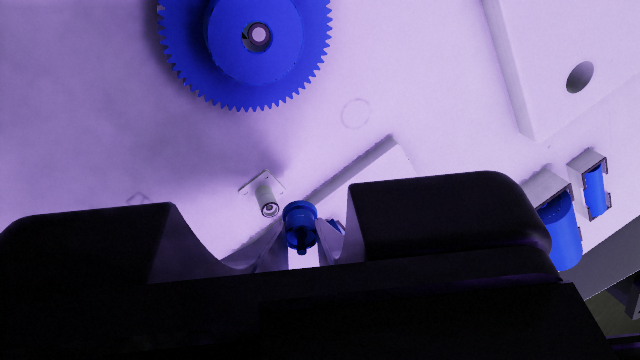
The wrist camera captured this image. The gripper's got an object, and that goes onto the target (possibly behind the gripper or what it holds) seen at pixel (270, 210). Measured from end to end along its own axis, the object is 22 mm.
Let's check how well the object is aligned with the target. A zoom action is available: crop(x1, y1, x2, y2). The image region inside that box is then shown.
crop(230, 140, 380, 290)
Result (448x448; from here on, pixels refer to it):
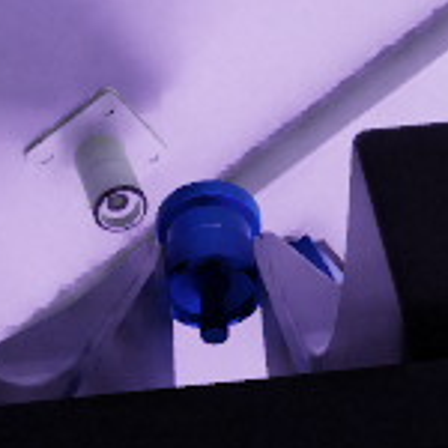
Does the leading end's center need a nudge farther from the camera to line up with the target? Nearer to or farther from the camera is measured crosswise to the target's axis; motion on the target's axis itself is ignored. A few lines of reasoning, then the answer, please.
Leading end at (208, 217), target at (121, 210)
Gap along the axis ≈ 13.4 mm
Pushed straight on, it lands at (182, 165)
Its miss has a component of 15.7 px closer to the camera
Scale that way ≈ 5.28 px/mm
Offset = 15.7 / 5.28 = 3.0 mm
Final answer: yes
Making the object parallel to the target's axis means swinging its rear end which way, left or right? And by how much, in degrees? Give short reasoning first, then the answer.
Leading end at (208, 217)
20 mm back along its center line: (213, 322)
If it were straight, that would be at (253, 308)
The difference has a component of 42.2 px left
At about 7.9 px/mm, that's 42.2 / 7.9 = 5.3 mm
Its rear end leans asin(5.3 / 20) = 15° that way, so its leading end points right
Final answer: 15° right
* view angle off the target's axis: 38°
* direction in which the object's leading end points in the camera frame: [-0.07, -0.60, 0.80]
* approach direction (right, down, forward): [-0.33, -0.51, 0.79]
